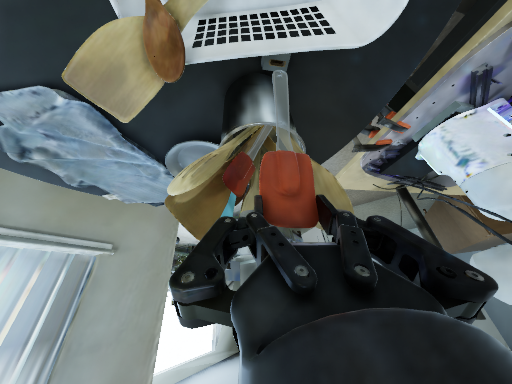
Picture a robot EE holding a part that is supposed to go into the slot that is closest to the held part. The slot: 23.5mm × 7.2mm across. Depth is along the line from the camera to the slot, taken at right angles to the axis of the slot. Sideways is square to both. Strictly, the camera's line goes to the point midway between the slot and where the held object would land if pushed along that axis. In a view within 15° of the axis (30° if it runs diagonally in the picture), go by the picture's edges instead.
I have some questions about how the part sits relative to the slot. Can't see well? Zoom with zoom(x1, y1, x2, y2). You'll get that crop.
zoom(220, 50, 320, 150)
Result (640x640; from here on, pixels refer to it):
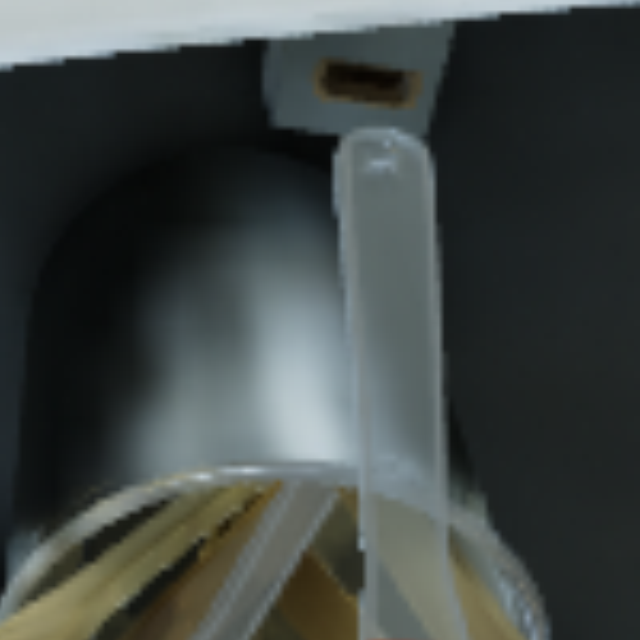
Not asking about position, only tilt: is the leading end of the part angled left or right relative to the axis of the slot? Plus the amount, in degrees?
right, 7°
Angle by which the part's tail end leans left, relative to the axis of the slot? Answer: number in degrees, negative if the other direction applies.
+7
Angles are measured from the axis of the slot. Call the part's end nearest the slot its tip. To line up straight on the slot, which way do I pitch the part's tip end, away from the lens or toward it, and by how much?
Away from the lens, 2°
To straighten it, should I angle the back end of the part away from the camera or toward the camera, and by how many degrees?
Toward the camera, 2 degrees
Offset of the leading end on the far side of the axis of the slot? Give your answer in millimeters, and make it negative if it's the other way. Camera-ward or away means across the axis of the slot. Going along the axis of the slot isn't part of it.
+2
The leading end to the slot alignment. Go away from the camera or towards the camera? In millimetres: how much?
towards, 2 mm
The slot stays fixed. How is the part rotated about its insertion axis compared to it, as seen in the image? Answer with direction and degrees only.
counterclockwise 6 degrees
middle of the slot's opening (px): (366,85)
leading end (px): (379,135)
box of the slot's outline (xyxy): [322, 62, 412, 105]
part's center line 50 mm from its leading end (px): (389,259)
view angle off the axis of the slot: 23°
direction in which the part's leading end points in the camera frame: [0.02, -0.89, 0.46]
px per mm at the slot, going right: 4.2
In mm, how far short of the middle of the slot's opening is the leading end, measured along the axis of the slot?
Unclear from this far: about 7 to 43 mm. A closer look would help.
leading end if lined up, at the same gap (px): (379,126)
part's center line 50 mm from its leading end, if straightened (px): (413,242)
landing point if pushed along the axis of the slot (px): (366,93)
